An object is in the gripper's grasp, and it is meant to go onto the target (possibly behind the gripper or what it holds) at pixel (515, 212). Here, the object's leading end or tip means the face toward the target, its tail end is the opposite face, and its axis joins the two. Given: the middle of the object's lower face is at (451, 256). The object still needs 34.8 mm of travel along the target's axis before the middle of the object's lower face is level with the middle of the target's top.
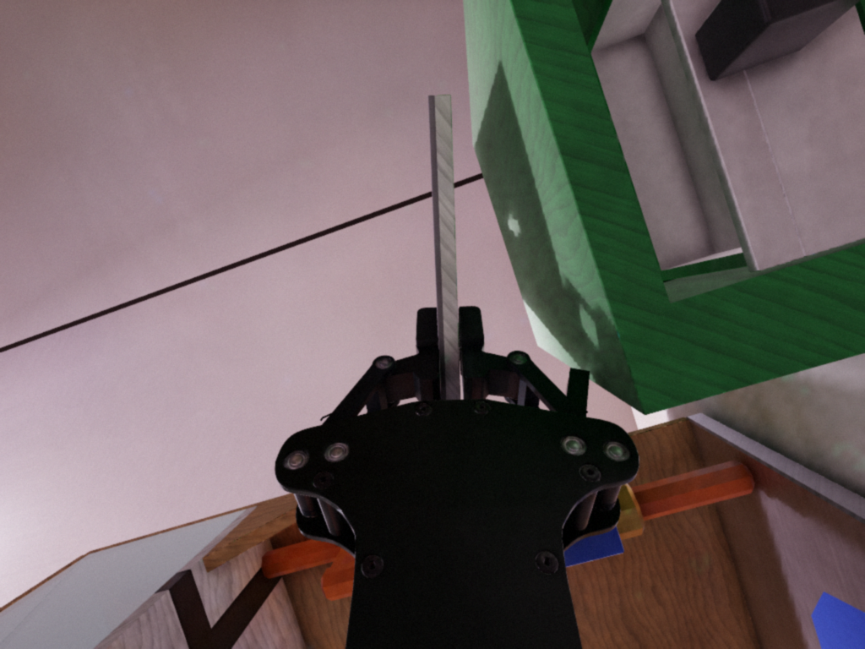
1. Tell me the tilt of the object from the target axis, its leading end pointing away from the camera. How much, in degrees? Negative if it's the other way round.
2.4
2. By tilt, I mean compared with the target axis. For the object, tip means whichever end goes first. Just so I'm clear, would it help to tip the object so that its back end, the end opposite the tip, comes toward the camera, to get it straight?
No
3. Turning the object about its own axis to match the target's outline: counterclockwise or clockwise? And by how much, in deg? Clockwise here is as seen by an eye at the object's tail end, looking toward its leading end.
11.6° counterclockwise
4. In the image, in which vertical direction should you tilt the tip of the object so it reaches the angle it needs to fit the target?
Up
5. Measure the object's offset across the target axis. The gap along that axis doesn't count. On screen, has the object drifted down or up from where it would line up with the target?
Down
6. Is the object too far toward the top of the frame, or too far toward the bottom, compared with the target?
Too far toward the bottom
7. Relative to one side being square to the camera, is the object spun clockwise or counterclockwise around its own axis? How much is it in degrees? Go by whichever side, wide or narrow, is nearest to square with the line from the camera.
4.1° clockwise
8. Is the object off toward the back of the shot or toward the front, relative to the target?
Toward the back
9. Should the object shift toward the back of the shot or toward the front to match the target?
Toward the front
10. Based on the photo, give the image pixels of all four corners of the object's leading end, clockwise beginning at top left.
(451, 94), (461, 432), (451, 324), (446, 165)
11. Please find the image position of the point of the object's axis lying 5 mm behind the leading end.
(441, 257)
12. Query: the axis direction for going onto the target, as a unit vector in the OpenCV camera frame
[0.95, -0.30, -0.11]
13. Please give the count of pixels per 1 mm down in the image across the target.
2.2
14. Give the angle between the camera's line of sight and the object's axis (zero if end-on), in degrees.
89.0
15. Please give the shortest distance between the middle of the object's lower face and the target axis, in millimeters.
22
